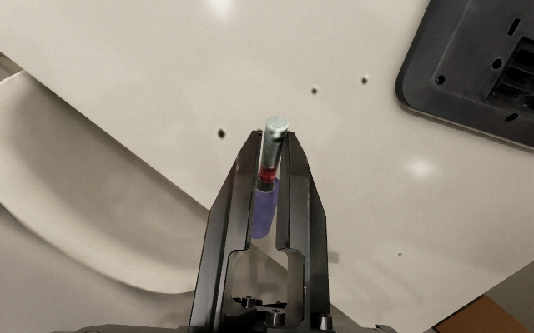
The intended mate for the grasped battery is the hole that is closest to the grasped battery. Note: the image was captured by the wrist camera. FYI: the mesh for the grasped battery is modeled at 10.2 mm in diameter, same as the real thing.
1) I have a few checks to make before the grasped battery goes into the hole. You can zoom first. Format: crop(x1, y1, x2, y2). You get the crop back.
crop(220, 110, 320, 210)
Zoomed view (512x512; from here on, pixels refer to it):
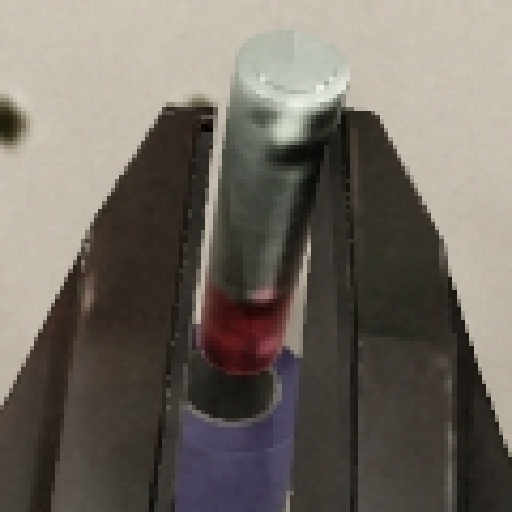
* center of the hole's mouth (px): [227, 383]
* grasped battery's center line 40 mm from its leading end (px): [286, 100]
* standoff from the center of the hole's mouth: 5 mm
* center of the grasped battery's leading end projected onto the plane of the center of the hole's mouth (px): [232, 374]
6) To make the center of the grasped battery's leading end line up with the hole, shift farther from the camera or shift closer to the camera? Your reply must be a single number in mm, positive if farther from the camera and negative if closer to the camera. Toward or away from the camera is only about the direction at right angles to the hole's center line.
-2
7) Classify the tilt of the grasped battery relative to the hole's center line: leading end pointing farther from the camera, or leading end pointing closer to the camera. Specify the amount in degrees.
farther, 11°
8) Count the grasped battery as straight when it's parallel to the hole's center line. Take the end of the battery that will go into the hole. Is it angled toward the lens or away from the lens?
Away from the lens
